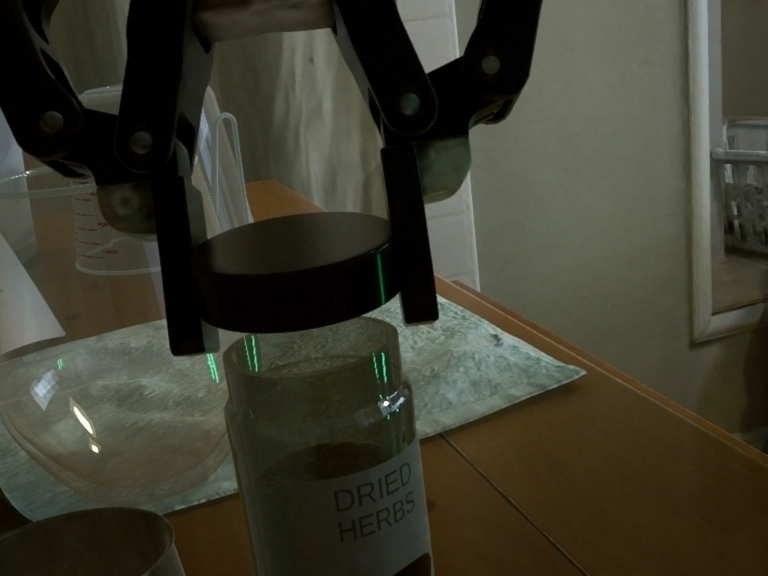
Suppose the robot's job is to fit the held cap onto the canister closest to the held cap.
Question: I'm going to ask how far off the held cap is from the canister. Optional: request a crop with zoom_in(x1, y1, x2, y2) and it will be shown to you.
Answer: zoom_in(160, 180, 530, 550)
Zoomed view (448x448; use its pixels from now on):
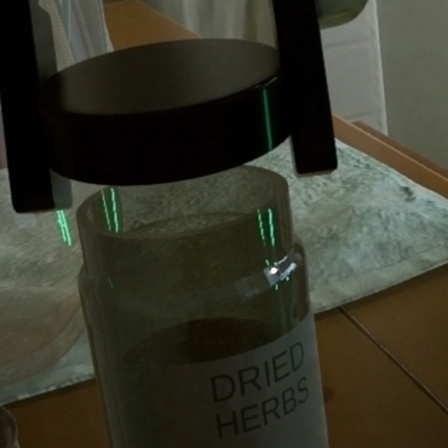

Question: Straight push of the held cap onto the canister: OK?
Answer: No. Swing the held cap's top 3° to the far side, pivoting on its leading end. Then guide it straight on.

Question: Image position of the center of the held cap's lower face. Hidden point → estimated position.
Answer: (171, 137)

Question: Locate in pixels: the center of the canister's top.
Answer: (182, 198)

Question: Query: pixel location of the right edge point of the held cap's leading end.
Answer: (293, 118)

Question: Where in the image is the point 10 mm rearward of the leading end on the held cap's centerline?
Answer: (162, 84)

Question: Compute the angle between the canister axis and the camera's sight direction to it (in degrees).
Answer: 71

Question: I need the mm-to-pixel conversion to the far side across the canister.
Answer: 1.8

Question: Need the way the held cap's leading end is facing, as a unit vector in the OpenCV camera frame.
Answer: [0.12, 0.94, 0.33]

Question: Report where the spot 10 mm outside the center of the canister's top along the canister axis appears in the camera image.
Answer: (175, 145)

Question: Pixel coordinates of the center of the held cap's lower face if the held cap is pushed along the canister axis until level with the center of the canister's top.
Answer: (180, 199)
